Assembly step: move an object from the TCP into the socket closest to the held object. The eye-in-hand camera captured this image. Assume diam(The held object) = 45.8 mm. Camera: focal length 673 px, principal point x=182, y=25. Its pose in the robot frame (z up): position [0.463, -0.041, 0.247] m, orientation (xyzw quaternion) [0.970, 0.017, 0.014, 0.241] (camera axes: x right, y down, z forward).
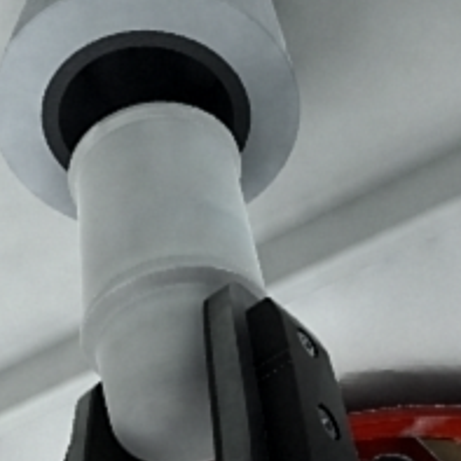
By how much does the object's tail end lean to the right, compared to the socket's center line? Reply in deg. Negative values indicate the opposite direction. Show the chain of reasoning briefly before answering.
Leading end at x=155, y=171
50 mm back along its center line: x=178, y=336
If it were straight, that would be at x=151, y=333
The difference has a component of 27.7 px to the right
At about 4.93 px/mm, that's 27.7 / 4.93 = 5.6 mm
Its tail end leans asin(5.6 / 50) = 6° that way, so its leading end points to the left
=> 6
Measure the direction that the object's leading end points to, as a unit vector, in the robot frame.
[-0.11, 0.02, -0.99]
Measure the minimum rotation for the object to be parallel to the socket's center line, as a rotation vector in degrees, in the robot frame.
[-1, -6, 0]
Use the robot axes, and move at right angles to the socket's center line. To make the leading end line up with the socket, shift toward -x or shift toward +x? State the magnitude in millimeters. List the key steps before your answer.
Move to the right ≈ -2.9 mm, along [1.00, -0.01, 0.00]
Move further from the camera ≈ -10.2 mm, along [-0.01, -1.00, 0.00]
x: -2.9 × 1.0 + -10.2 × -0.01 = -2.8 mm
=> -x, 2.8 mm
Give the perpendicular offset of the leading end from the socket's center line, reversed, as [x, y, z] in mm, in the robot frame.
[-2.8, 10.2, 0.0]
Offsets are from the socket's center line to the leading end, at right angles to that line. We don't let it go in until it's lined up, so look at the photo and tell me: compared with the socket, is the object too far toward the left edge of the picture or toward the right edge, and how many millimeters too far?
Toward the right edge, 2.9 mm
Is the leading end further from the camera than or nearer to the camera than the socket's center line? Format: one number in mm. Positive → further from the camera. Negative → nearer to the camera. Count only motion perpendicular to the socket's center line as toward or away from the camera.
10.2
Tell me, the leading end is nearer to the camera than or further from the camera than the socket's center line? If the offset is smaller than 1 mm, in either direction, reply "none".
further
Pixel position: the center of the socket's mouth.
x=146, y=122
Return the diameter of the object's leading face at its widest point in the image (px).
171 px
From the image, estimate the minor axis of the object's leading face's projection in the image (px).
130 px
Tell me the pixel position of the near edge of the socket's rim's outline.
x=148, y=45
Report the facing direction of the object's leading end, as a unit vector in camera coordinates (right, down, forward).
[-0.13, -0.49, 0.86]
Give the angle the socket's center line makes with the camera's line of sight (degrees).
36°
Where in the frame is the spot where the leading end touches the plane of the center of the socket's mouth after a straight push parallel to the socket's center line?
x=155, y=152
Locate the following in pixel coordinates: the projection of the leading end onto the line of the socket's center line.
x=145, y=140
